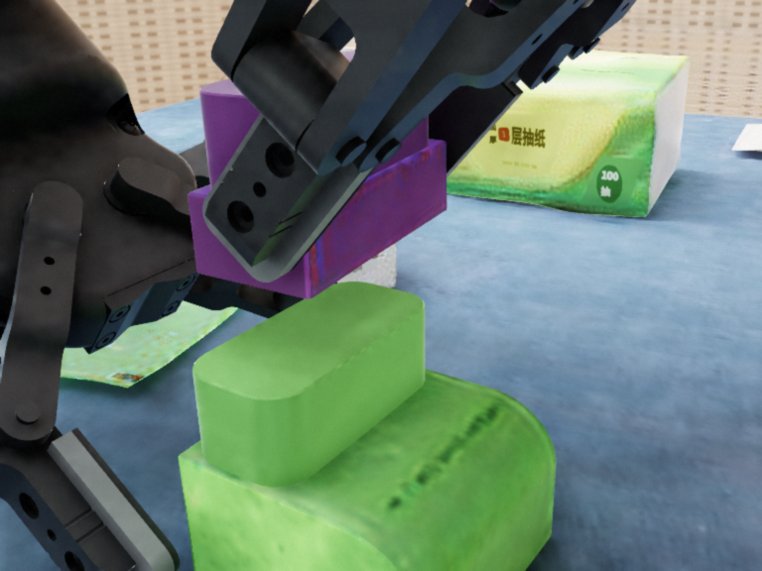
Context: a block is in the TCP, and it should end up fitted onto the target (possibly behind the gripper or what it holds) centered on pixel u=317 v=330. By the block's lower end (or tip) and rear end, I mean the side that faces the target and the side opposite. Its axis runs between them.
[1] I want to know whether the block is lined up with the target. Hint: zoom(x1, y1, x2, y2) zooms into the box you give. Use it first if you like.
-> zoom(70, 50, 520, 500)
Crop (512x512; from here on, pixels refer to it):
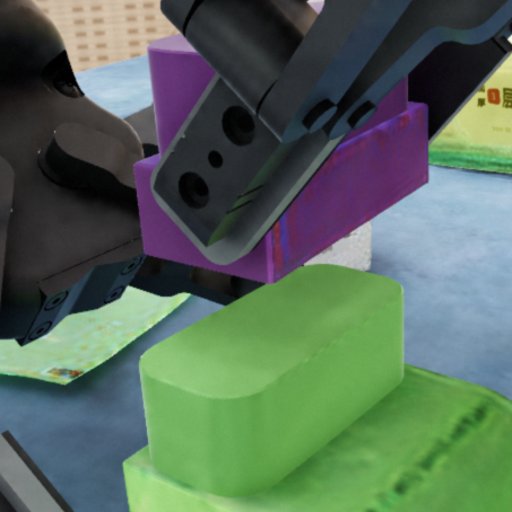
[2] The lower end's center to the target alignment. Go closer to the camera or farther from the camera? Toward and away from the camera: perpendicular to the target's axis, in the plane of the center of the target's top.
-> closer
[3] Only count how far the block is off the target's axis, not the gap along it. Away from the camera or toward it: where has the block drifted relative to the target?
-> Away from it
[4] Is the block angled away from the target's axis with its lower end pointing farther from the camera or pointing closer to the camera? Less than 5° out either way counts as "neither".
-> neither
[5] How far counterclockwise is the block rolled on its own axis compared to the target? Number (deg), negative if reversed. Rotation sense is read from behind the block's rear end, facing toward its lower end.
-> 4
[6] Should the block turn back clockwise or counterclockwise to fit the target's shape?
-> clockwise
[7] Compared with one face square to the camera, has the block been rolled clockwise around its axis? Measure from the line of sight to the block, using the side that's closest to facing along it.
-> yes
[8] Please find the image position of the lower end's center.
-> (297, 217)
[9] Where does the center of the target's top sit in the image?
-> (281, 319)
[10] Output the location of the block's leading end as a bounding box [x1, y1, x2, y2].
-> [141, 167, 429, 287]
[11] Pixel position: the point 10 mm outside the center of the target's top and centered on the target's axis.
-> (278, 274)
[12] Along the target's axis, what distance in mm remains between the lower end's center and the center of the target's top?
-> 14.4 mm
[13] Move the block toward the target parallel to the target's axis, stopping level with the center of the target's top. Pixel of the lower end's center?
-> (300, 278)
